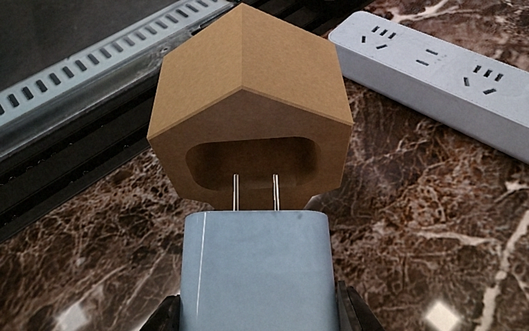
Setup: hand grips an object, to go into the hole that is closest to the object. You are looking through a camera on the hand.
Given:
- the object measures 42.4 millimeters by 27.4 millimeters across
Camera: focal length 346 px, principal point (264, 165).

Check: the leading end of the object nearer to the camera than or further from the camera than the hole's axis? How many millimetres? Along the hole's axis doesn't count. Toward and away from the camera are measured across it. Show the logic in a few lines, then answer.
Leading end at (255, 175), hole at (254, 166)
Gap along the axis ≈ 2.5 mm
Pushed straight in, it lands at (255, 169)
Its miss has a component of 2.8 px further from the camera
Scale that way ≈ 1.71 px/mm
Offset = 2.8 / 1.71 = 1.6 mm
Final answer: 1.6 mm further

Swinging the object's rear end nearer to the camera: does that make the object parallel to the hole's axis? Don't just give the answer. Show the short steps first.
Leading end at (255, 175)
30 mm back along its center line: (257, 269)
If it were straight, that would be at (257, 264)
The difference has a component of 6.6 px further from the camera
At about 1.16 px/mm, that's 6.6 / 1.16 = 5.7 mm
Its rear end leans asin(5.7 / 30) = 11° that way, so its leading end points nearer to the camera
Final answer: Yes

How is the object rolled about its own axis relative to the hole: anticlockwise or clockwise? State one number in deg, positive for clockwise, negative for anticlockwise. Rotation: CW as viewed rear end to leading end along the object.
8
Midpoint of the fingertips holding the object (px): (257, 304)
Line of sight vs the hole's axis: 55°
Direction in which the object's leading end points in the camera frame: [-0.03, -0.91, 0.41]
